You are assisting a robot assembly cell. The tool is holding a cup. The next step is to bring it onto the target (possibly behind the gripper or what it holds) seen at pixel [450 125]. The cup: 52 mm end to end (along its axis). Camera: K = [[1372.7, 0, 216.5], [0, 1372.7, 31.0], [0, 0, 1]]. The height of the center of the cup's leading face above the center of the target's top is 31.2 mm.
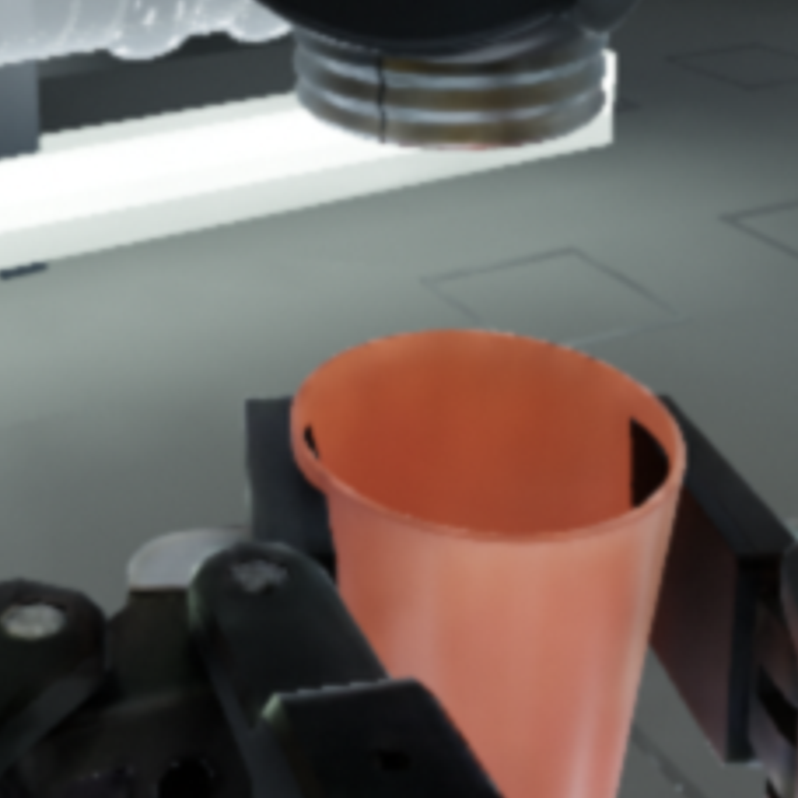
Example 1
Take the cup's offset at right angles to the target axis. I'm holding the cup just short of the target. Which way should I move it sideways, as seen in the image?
Left.
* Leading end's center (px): [483, 416]
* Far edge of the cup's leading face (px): [483, 327]
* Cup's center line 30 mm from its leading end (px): [473, 660]
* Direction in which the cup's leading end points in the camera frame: [-0.01, -0.97, -0.25]
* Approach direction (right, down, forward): [-0.03, -0.97, -0.25]
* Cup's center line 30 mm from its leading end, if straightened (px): [477, 661]
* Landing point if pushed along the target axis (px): [490, 133]
